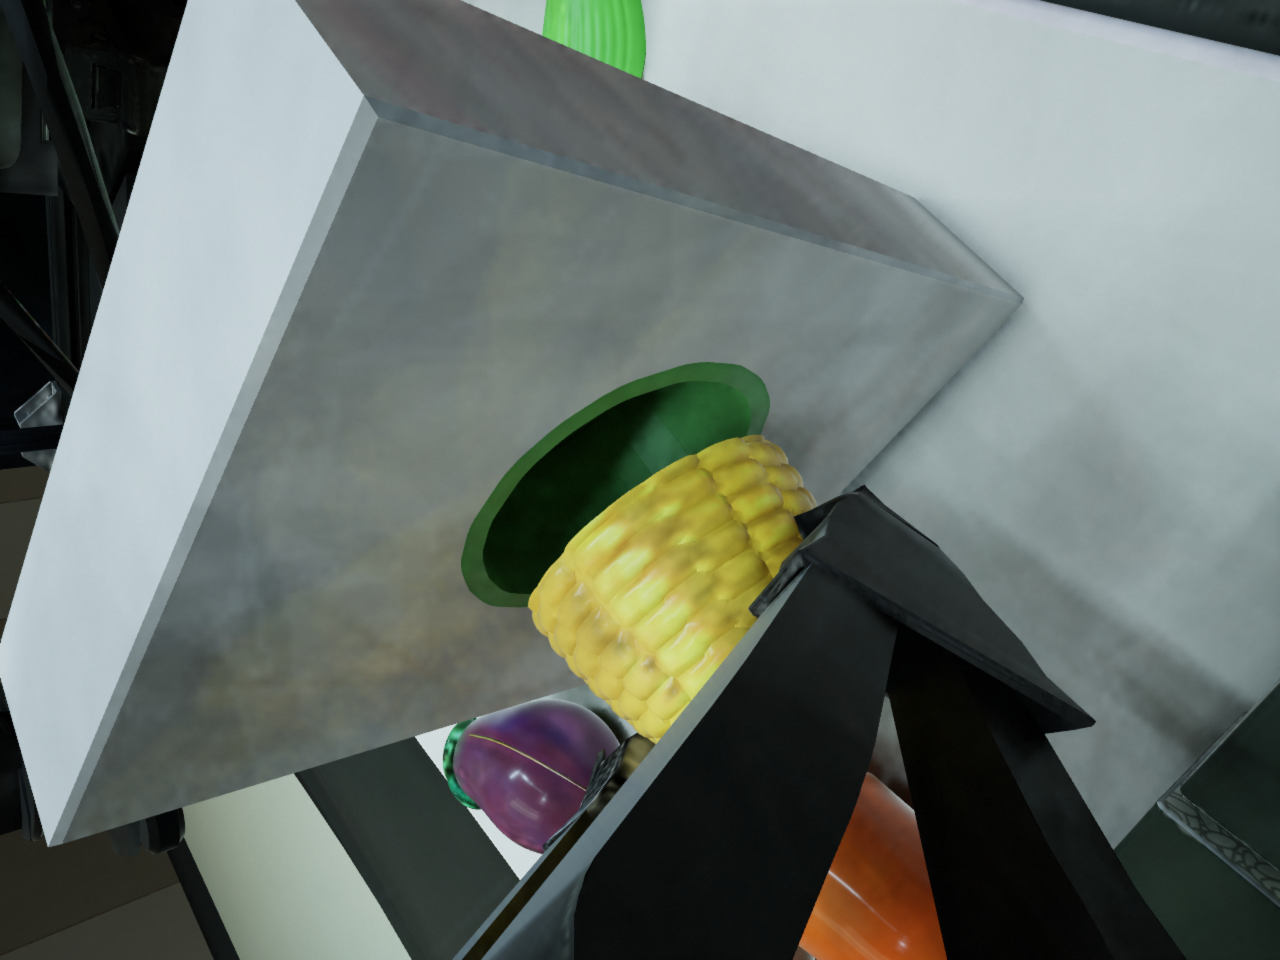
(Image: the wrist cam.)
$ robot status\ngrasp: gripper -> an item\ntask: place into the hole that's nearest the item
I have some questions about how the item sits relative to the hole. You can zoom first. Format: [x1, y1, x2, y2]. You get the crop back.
[360, 260, 890, 790]
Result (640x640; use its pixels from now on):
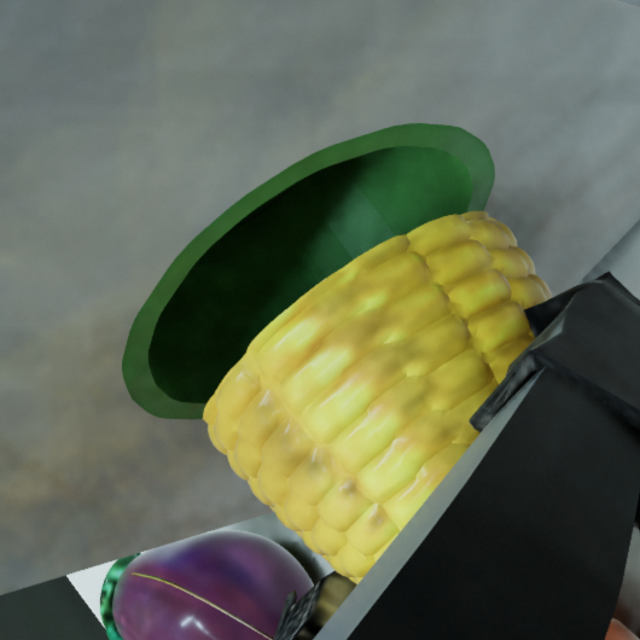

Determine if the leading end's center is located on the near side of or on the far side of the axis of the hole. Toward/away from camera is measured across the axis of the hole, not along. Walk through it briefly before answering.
Leading end at (353, 330), hole at (314, 284)
Gap along the axis ≈ 5.4 mm
Pushed straight in, it lands at (328, 294)
Its miss has a component of 15.5 px to the far side
Scale that way ≈ 3.72 px/mm
Offset = 15.5 / 3.72 = 4.2 mm
Answer: far side

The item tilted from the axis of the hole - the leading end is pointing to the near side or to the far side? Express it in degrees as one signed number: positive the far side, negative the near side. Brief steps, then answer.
If it were straight, the item would be seen about 68° from end-on
It's seen about 74° from end-on
Its rear end leans 74 - 68 = 6° to the far side, so its leading end points to the near side
Answer: -6

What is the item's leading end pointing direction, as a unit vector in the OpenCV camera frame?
[-0.56, -0.76, 0.33]
